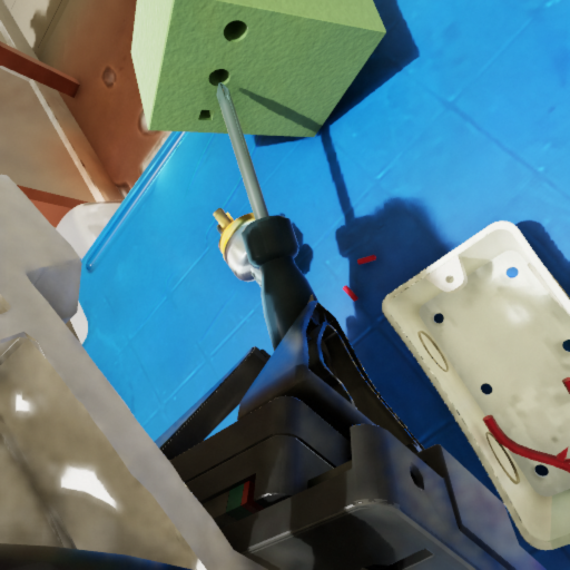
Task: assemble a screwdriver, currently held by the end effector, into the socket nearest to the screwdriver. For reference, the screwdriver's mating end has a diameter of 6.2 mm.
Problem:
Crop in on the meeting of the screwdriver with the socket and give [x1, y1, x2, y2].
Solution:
[140, 30, 260, 150]
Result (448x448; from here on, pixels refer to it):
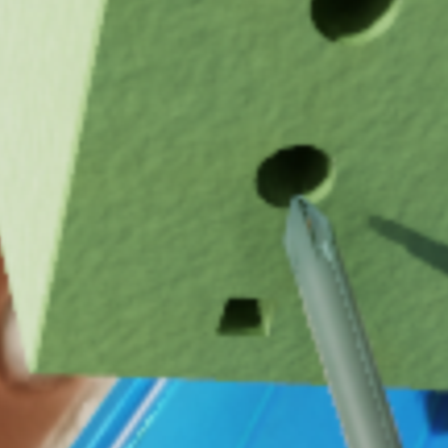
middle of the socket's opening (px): [295, 177]
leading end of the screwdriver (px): [297, 198]
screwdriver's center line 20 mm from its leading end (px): [343, 344]
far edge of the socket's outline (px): [304, 207]
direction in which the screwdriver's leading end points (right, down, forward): [-0.30, -0.94, 0.18]
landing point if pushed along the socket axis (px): [292, 180]
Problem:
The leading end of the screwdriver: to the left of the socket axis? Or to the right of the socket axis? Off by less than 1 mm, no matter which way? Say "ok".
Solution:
ok
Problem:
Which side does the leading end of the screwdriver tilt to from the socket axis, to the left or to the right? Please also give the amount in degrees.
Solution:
1° left
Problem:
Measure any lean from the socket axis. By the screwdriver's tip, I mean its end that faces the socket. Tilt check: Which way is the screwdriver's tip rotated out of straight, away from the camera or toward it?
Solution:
The tip is rotated 6° toward the camera.
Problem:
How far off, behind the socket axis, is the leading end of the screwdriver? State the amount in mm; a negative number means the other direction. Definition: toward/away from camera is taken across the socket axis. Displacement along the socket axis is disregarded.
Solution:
0
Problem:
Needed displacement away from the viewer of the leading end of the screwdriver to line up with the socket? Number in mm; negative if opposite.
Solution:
0
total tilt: 6°
